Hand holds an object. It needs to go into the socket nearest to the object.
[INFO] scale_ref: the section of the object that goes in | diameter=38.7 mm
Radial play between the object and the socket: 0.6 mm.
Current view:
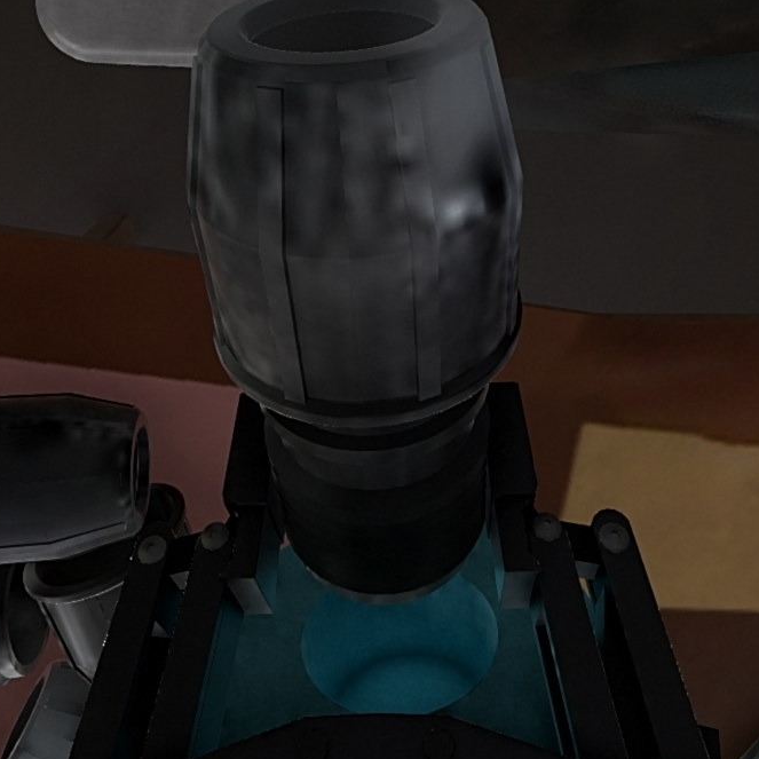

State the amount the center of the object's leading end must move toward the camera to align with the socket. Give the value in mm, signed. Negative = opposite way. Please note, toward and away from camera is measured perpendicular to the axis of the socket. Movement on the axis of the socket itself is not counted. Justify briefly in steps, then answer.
Leading end at (384, 513), socket at (398, 630)
Gap along the axis ≈ 27.8 mm
Pushed straight in, it lands at (398, 632)
Its miss has a component of 2.2 px toward the camera
Scale that way ≈ 3.82 px/mm
Offset = 2.2 / 3.82 = 0.6 mm
Final answer: -0.6
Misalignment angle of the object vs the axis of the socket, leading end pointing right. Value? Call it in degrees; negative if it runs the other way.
-1
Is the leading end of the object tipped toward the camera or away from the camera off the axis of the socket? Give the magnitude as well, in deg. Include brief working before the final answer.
If it were straight, the object would be seen about 55° from end-on
It's seen about 35° from end-on
Its back end leans 55 - 35 = 20° toward the camera, so its leading end points away from the camera
Final answer: away, 20°
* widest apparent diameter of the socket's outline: 197 px
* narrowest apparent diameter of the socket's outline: 153 px
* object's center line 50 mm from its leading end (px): (367, 316)
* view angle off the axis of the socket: 47°
